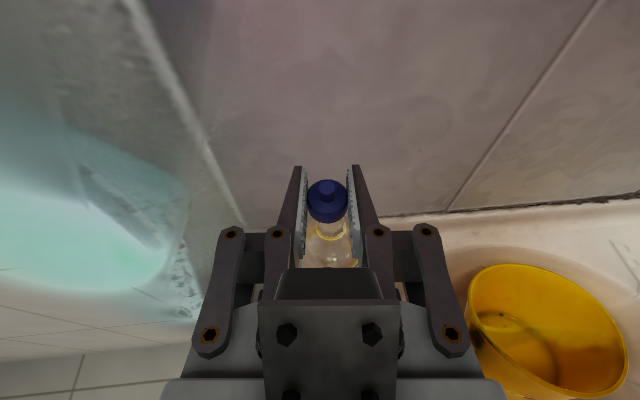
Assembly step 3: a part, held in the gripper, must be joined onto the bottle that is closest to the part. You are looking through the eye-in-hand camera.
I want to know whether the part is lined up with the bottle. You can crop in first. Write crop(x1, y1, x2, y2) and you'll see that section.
crop(290, 160, 390, 260)
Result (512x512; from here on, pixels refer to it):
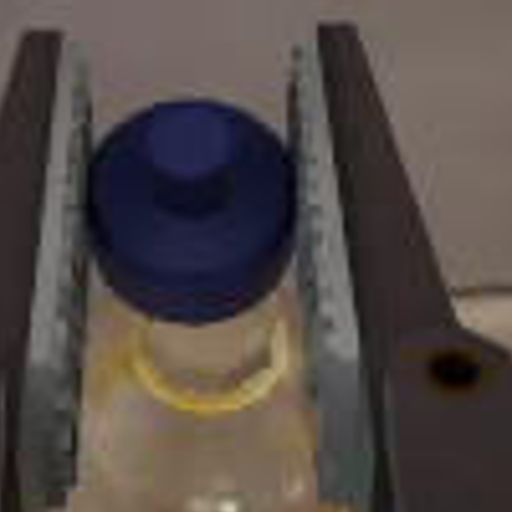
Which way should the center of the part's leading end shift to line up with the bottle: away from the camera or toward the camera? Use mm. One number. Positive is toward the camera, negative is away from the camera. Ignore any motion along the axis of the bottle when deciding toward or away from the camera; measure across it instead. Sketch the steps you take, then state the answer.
Leading end at (192, 229), bottle at (209, 310)
Gap along the axis ≈ 25.9 mm
Pushed straight on, it lands at (192, 329)
Its miss has a component of 20.1 px toward the camera
Scale that way ≈ 6.51 px/mm
Offset = 20.1 / 6.51 = 3.1 mm
Answer: -3.1
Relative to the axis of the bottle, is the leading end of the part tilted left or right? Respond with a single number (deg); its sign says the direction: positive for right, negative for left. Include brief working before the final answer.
Leading end at (192, 229)
20 mm back along its center line: (189, 149)
If it were straight, that would be at (192, 133)
The difference has a component of 2.4 px left
At about 9.22 px/mm, that's 2.4 / 9.22 = 0.3 mm
Its top leans asin(0.3 / 20) = 1° that way, so its leading end points right
Answer: +1
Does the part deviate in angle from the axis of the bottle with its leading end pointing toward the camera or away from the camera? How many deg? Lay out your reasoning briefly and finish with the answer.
Leading end at (192, 229)
20 mm back along its center line: (189, 149)
If it were straight, that would be at (192, 133)
The difference has a component of 16.1 px toward the camera
At about 7.55 px/mm, that's 16.1 / 7.55 = 2.1 mm
Its top leans asin(2.1 / 20) = 6° that way, so its leading end points away from the camera
Answer: away, 6 degrees
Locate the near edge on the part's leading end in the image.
(191, 326)
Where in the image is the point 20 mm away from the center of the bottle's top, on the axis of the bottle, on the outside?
(210, 233)
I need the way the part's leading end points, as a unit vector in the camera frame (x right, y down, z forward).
[0.04, 0.45, 0.89]
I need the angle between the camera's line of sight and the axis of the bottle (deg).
28 degrees
